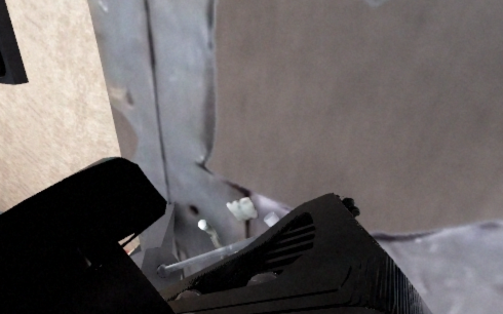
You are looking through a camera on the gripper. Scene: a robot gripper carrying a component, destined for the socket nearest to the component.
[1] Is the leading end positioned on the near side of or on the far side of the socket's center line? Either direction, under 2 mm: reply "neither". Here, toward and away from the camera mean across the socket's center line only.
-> neither
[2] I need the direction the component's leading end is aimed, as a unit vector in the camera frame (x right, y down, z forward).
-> [-0.61, 0.40, 0.69]
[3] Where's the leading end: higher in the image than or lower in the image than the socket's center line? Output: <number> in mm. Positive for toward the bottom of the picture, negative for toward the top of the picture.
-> 0.1
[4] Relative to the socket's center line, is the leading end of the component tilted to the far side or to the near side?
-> far side
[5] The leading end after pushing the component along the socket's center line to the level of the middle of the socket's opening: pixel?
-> [161, 271]
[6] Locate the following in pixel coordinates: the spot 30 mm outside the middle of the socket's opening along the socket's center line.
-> [194, 259]
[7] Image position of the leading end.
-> [162, 271]
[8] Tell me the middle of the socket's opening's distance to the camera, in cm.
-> 18.5 cm
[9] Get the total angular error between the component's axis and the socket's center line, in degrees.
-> 6°
